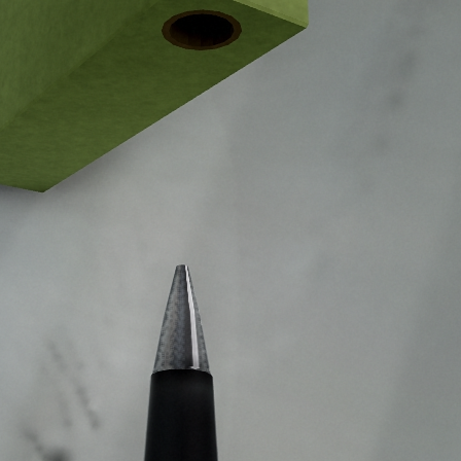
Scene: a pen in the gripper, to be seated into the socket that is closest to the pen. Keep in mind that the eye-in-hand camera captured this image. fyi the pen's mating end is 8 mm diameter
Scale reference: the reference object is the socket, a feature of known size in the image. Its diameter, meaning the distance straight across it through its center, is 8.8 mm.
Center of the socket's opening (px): x=201, y=30
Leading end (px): x=182, y=267
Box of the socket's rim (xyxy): [168, 13, 234, 46]
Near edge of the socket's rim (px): x=201, y=13
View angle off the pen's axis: 68.3°
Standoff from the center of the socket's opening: 32.8 mm
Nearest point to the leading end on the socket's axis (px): x=203, y=262
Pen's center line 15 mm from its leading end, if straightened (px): x=182, y=380

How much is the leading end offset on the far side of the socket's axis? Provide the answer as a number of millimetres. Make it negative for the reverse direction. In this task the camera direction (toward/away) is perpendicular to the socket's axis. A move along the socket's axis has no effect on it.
2.6

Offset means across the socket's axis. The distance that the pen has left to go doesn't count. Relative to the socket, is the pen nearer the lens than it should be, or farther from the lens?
Farther

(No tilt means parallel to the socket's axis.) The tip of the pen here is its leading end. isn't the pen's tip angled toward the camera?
no

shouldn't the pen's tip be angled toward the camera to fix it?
yes

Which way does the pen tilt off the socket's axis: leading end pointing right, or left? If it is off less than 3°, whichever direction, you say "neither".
neither
